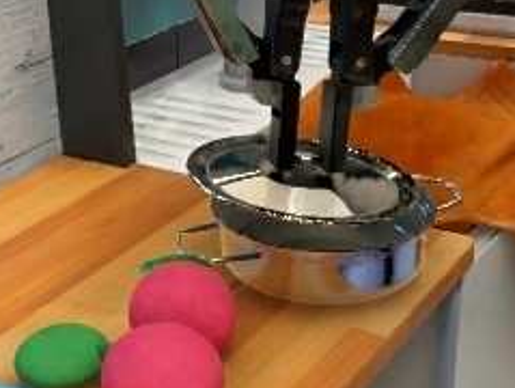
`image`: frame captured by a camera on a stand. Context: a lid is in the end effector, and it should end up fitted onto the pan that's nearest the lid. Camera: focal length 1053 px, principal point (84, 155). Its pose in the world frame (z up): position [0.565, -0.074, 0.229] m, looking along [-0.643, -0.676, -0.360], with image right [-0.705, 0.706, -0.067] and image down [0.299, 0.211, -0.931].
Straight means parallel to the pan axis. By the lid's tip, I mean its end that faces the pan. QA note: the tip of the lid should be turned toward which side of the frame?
Right
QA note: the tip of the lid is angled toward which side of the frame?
Left
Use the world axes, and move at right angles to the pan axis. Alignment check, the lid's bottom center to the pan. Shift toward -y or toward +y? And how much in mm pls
-y, 2 mm
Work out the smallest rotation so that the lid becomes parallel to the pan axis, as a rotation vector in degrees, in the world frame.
[5, 5, 0]
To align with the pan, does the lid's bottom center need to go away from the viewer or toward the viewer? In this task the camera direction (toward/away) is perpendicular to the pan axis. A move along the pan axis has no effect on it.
Away
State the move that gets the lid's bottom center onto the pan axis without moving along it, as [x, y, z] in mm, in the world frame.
[-19.5, -1.7, 0.0]
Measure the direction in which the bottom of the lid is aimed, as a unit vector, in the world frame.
[0.09, -0.09, -0.99]
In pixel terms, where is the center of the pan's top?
(321, 202)
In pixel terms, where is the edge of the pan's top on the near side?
(322, 252)
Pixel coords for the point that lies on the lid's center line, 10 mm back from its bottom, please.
(303, 158)
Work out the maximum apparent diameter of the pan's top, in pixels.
226 px
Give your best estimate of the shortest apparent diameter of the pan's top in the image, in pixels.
90 px
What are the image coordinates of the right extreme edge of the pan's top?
(438, 204)
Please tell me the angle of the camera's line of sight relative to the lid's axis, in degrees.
69 degrees
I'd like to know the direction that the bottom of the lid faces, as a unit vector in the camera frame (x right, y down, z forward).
[-0.06, 0.93, 0.36]
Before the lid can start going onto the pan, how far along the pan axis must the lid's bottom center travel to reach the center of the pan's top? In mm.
18 mm
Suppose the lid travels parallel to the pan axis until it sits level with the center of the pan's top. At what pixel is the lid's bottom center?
(299, 217)
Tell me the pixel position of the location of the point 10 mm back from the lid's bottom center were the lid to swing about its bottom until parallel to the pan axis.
(300, 158)
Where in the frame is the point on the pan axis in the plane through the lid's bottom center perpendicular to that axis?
(322, 165)
